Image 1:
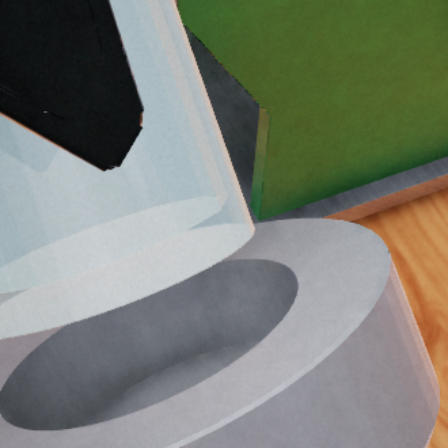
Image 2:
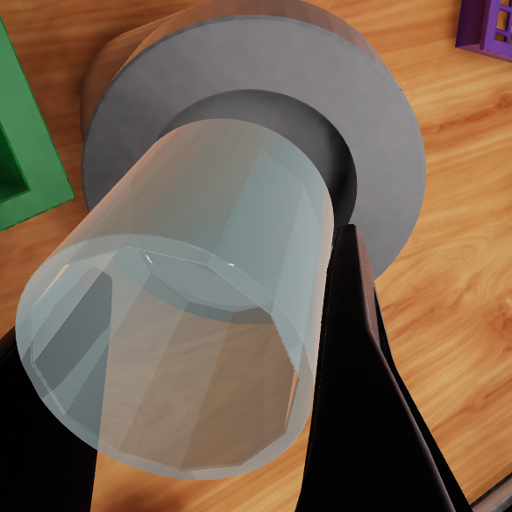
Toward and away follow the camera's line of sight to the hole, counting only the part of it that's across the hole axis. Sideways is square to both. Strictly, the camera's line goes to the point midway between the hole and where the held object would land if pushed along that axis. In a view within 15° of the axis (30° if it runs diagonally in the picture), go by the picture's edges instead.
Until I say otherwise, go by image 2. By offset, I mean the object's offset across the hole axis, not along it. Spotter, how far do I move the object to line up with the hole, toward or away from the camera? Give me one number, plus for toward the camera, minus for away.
+2.4 mm
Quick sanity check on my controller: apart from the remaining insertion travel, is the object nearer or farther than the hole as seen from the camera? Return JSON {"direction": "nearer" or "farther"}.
{"direction": "farther"}
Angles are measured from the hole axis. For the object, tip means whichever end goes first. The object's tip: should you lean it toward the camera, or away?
toward
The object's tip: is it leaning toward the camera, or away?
away
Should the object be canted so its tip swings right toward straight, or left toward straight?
Left
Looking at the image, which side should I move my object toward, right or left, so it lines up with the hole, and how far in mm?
Right, 5.3 mm
